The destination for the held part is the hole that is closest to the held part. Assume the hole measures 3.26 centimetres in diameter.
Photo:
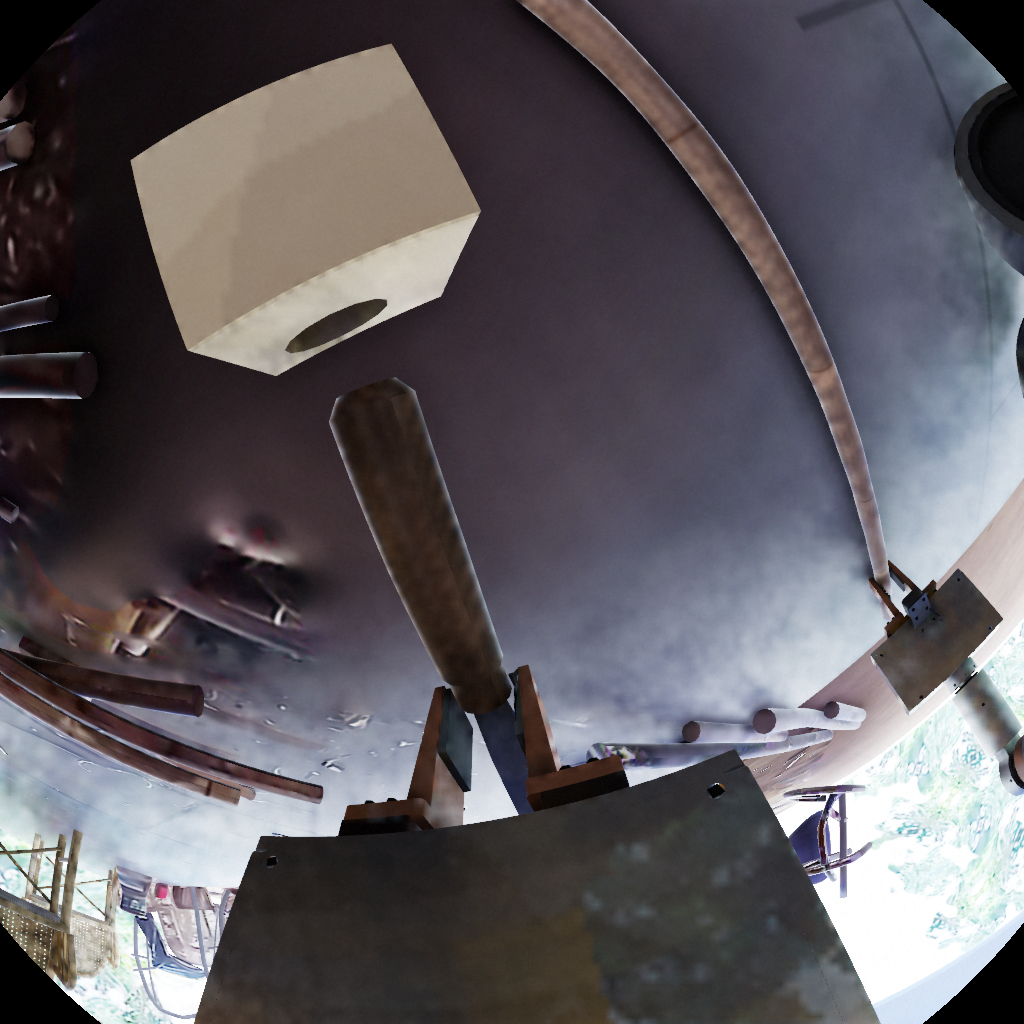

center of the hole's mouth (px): (336,326)
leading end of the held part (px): (366,388)
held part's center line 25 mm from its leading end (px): (391,462)
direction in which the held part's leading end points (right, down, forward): [-0.29, -0.91, -0.28]
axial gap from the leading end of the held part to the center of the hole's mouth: 19 mm
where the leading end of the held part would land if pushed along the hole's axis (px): (341,333)
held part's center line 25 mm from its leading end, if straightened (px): (400,458)
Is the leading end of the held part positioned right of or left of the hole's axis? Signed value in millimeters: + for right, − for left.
0
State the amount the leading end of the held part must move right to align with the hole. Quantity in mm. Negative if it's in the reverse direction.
0
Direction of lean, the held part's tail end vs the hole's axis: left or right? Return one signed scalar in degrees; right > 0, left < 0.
-7
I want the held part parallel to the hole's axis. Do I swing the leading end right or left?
left
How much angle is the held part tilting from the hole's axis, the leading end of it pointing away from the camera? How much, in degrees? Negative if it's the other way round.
0
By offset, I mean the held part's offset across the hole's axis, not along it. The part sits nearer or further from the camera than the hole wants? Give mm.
Further, 13 mm.
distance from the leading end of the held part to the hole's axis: 13 mm
